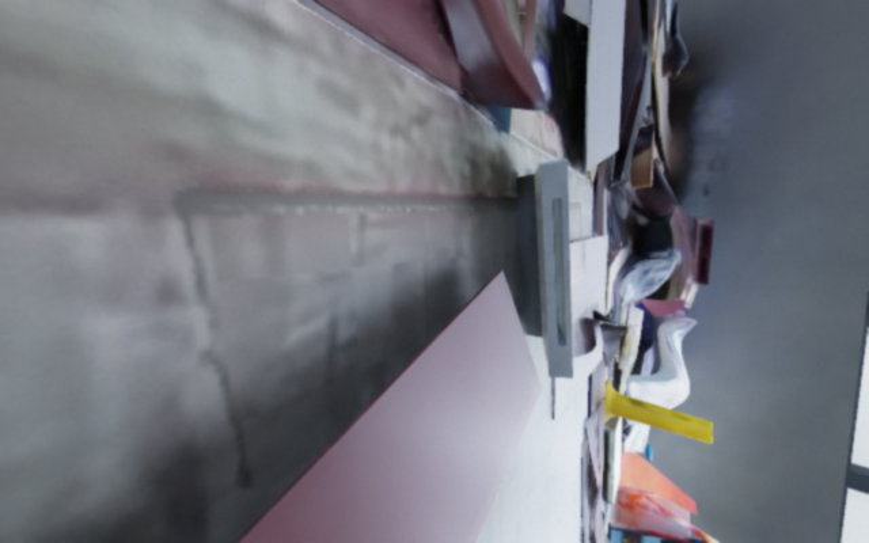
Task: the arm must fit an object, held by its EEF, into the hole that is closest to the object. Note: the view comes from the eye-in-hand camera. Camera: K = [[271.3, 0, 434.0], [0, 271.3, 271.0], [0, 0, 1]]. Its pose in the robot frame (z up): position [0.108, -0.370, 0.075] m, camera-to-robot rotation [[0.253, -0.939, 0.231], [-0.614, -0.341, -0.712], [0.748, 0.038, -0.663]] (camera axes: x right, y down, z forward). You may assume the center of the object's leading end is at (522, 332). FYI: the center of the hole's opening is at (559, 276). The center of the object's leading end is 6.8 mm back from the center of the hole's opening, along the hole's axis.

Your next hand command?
Tilt the object's back end 23 degrees to the right and 9 degrees toward the viewer, pivoting on its leading end. Twist it 11 degrees clockwise, as seen from its back end. Move the object 21.4 mm to the right and 22.3 mm toward the viewer. Then slide it straight in.
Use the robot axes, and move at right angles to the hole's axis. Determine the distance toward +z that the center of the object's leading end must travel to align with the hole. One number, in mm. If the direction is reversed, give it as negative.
16.4
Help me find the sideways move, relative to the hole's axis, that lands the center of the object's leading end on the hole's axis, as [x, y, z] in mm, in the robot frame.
[25.1, 7.8, 16.4]
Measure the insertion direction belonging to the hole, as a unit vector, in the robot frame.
[0.51, -0.76, -0.41]
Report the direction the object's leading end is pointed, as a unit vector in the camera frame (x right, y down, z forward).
[0.59, -0.43, 0.68]
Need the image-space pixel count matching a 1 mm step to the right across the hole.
2.3
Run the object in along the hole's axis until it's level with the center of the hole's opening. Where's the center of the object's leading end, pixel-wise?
(522, 326)
